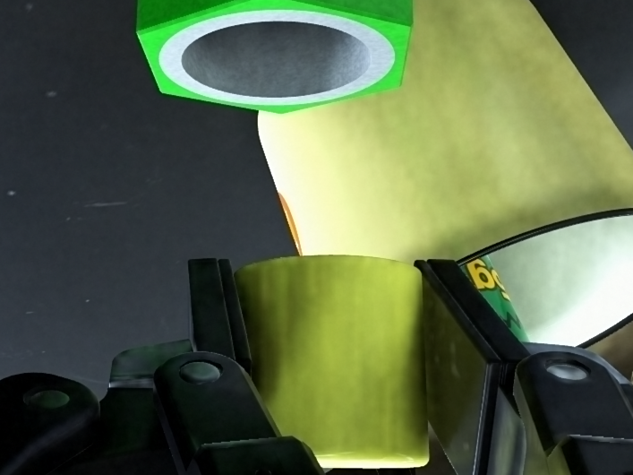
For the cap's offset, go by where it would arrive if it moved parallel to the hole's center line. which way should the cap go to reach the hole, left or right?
left
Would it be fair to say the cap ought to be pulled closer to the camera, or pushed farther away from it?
pulled
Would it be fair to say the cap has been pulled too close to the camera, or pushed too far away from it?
pushed
